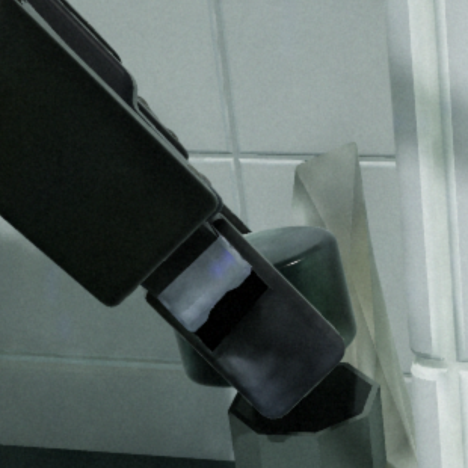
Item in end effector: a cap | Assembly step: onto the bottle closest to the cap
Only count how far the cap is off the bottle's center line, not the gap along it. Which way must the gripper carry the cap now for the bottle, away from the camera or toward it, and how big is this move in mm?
Toward the camera, 8 mm.

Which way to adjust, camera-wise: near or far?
Near.

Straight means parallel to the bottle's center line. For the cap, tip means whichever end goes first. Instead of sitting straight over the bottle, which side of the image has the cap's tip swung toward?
Right

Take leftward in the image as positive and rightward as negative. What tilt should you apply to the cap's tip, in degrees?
7°

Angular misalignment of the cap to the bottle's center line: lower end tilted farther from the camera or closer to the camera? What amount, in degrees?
12 degrees closer

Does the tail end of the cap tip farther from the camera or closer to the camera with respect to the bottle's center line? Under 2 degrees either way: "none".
farther
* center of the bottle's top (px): (303, 396)
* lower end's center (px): (271, 358)
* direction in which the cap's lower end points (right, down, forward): [0.22, 0.92, 0.31]
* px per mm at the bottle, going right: 4.9
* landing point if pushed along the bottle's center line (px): (274, 381)
